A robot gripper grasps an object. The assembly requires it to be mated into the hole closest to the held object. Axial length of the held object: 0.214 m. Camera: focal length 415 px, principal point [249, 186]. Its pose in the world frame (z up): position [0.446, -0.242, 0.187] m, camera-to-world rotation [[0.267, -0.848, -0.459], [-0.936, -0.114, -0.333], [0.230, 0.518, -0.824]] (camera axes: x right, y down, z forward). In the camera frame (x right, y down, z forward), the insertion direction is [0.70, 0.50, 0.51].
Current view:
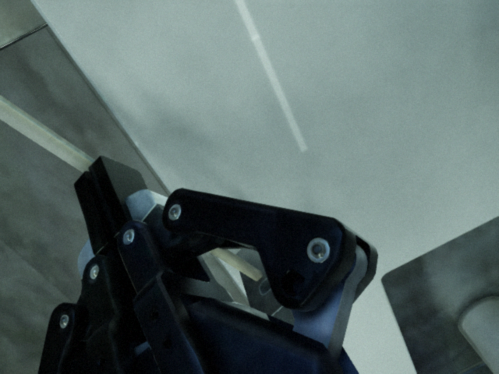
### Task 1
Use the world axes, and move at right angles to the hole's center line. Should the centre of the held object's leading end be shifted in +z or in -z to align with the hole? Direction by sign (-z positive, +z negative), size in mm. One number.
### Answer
-5

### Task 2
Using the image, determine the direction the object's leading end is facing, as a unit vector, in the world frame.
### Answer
[-0.52, -0.85, 0.00]

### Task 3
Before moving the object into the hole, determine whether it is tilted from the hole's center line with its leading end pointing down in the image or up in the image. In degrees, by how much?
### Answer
3° down

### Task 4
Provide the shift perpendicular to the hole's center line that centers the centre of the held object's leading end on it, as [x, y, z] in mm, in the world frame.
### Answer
[0.3, -0.1, 5.4]

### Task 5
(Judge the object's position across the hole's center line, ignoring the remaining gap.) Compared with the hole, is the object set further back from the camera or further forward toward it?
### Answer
Further back

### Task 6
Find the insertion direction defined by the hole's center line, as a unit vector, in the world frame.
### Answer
[-0.47, -0.88, 0.00]

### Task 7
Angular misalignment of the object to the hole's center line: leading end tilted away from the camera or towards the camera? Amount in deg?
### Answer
1° away

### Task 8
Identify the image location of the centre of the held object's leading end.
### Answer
[258, 276]

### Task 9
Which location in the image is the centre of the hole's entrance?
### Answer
[266, 285]

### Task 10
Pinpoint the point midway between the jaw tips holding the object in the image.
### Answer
[108, 178]

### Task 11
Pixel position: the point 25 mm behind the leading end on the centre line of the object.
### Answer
[225, 254]

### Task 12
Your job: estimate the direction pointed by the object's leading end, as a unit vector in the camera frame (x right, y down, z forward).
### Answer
[0.66, 0.54, 0.52]

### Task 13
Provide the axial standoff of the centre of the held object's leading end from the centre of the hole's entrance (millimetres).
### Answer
4

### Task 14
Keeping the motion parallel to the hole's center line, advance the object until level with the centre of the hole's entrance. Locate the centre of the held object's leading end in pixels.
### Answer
[263, 279]
